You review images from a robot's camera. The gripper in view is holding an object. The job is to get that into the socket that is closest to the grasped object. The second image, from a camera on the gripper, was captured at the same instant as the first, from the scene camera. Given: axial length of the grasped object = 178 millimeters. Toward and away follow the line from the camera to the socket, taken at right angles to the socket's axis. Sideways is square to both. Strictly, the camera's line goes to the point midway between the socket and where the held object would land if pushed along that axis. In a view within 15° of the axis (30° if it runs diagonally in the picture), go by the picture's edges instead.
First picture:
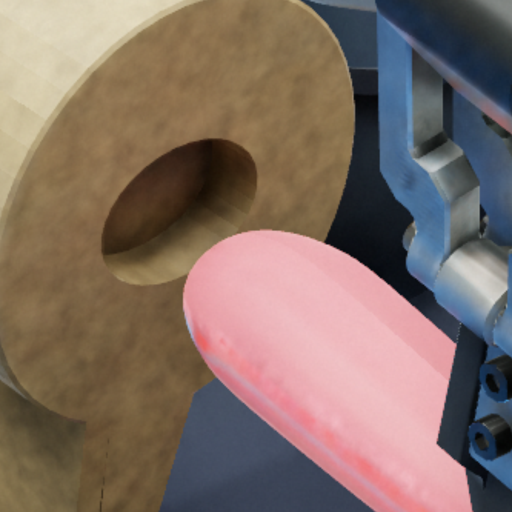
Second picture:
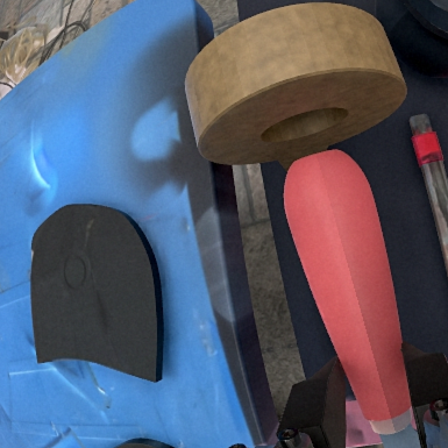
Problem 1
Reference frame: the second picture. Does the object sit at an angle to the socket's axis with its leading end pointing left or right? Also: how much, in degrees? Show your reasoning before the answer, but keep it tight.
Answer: Leading end at [314, 155]
50 mm back along its center line: [355, 289]
If it were straight, that would be at [356, 290]
The difference has a component of 0.1 px left
At about 2.81 px/mm, that's 0.1 / 2.81 = 0.0 mm
Its tail end leans asin(0.0 / 50) = 0° that way
Answer: 0 degrees

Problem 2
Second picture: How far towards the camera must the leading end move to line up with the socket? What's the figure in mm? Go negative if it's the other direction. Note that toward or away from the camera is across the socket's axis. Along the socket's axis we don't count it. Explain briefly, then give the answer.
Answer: The second picture: leading end at [314, 155], socket at [304, 125]
The first picture: leading end at [224, 267], socket at [180, 212]
Let g be the gap along the axis, d the offset away from the second picture's camera, and s the offset to the right in the second picture
s ≈ 0.4 mm
In the second picture it looks 11.5 mm out along the axis: 0.94 g + 0.33 d = 11.5
In the first picture it looks 3.4 mm across the axis (down is positive): 0.77 d - 0.63 s = 3.4
Solving: g = 10.6 mm, d = 4.7 mm
Answer: 4.7

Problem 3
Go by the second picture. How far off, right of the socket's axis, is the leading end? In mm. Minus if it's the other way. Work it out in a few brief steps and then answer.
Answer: Leading end at [314, 155], socket at [304, 125]
Gap along the axis ≈ 10.5 mm
Pushed straight in, it lands at [306, 129]
Its miss has a component of 1.0 px right
Scale that way ≈ 2.85 px/mm
Offset = 1.0 / 2.85 = 0.4 mm
Answer: 0.4

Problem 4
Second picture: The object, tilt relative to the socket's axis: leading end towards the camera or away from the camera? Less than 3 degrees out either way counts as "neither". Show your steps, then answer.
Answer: If it were straight, the object would be seen about 75° from end-on
It's seen about 80° from end-on
Its tail end leans 80 - 75 = 5° away from the camera, so its leading end points towards the camera
Answer: Towards

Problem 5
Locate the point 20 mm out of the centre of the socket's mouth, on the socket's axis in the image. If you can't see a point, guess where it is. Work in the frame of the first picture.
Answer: [268, 269]

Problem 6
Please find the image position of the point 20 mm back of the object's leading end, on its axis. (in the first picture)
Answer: [312, 336]

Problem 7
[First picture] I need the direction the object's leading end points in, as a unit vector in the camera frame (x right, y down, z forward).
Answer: [-0.63, -0.51, 0.58]

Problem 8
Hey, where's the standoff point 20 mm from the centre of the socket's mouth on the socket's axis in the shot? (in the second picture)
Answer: [320, 178]

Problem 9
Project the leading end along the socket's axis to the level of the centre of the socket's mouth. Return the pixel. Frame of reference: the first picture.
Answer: [179, 238]

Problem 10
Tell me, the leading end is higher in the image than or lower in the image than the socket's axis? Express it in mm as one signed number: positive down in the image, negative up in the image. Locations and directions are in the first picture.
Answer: 3.4

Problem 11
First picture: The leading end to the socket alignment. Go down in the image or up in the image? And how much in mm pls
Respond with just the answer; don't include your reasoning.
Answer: 3.4 mm up
